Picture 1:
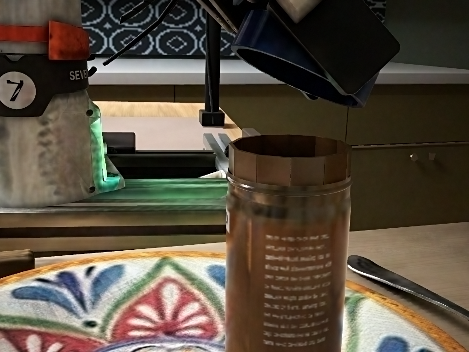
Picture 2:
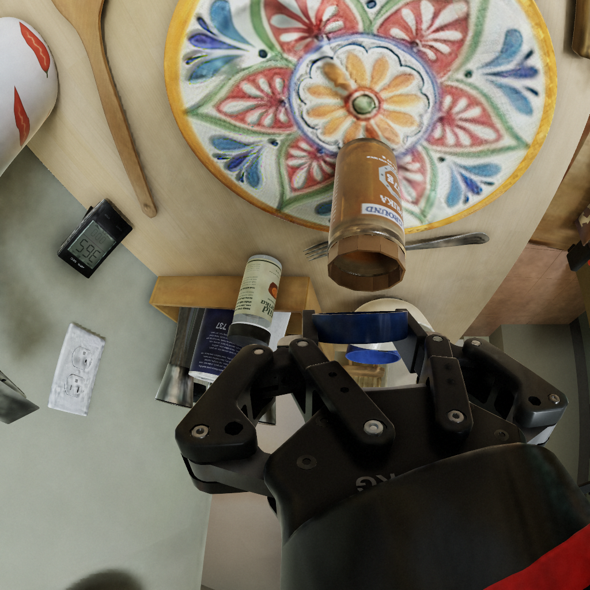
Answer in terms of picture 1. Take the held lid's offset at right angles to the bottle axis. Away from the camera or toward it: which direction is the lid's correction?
Away from the camera.
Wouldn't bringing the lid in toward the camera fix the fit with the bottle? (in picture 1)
No
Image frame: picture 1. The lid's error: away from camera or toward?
Toward the camera.
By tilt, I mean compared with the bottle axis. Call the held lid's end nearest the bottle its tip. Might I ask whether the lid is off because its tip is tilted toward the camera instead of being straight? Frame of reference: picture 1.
Yes
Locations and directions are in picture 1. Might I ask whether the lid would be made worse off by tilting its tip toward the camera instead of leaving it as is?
Yes
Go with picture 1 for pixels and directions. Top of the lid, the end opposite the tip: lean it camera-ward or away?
Camera-ward
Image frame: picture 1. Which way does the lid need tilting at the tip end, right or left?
Right
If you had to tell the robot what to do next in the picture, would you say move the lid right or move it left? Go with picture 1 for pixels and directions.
I'd say move it left.
